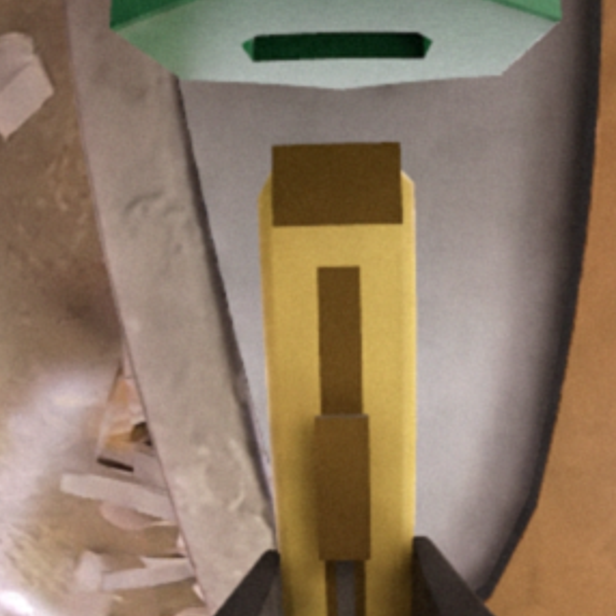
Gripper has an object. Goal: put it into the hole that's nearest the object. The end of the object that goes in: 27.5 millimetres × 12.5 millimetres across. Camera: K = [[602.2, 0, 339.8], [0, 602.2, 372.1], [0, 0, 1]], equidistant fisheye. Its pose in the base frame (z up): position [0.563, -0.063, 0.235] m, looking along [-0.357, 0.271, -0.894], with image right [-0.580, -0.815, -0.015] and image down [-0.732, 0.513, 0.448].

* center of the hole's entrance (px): [337, 46]
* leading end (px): [336, 153]
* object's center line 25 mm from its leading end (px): [339, 289]
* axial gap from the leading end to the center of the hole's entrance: 20 mm
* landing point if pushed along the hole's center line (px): [335, 48]
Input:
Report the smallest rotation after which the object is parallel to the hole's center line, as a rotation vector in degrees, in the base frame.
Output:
[-6, -9, -1]
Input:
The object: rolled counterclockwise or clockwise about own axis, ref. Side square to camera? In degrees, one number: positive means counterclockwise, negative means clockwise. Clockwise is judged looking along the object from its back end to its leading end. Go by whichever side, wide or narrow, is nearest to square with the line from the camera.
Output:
0
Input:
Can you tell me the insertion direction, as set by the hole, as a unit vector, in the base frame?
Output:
[0.81, -0.56, -0.20]
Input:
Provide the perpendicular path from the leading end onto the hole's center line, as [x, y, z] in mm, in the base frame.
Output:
[0.0, -0.5, 1.5]
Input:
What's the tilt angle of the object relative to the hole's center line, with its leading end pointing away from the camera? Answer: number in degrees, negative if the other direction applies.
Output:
11
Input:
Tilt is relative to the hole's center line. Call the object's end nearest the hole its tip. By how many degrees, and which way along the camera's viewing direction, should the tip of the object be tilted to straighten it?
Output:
11° toward the camera
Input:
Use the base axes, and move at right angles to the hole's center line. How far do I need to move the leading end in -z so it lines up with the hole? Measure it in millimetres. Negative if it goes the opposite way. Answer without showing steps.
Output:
-2
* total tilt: 11 degrees
